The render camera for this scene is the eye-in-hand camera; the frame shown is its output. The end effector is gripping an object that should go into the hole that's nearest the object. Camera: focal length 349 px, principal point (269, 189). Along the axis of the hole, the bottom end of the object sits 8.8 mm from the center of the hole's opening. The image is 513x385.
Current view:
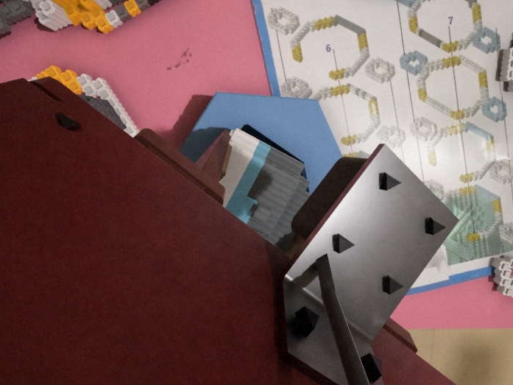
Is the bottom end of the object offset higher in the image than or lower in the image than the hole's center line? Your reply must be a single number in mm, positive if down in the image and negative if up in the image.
1
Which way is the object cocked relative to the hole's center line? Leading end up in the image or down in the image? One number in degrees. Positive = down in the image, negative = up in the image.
-1.2
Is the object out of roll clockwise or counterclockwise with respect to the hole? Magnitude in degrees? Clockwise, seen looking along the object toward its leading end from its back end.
Counterclockwise, 5.8 degrees
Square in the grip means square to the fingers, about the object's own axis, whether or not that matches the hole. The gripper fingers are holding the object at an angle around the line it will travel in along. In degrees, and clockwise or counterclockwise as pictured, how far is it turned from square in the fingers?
13.1 degrees, counterclockwise
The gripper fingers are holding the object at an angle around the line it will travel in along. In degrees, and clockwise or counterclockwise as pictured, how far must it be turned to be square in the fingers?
13.1 degrees, clockwise
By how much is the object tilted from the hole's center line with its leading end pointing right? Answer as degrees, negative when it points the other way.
-0.7
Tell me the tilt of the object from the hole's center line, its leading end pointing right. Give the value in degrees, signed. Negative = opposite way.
-0.7
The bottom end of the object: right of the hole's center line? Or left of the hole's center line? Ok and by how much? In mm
Left, 2 mm
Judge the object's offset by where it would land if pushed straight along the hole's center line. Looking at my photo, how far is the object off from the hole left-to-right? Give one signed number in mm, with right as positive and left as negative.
-2 mm
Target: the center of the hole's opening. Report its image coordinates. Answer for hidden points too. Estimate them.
(261, 182)
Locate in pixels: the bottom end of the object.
(258, 186)
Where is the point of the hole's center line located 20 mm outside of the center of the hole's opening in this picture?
(262, 188)
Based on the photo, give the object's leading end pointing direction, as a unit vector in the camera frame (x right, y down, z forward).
[-0.06, -0.19, 0.98]
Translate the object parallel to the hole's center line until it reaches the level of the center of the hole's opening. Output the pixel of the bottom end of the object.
(258, 183)
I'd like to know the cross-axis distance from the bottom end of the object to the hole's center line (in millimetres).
2 mm
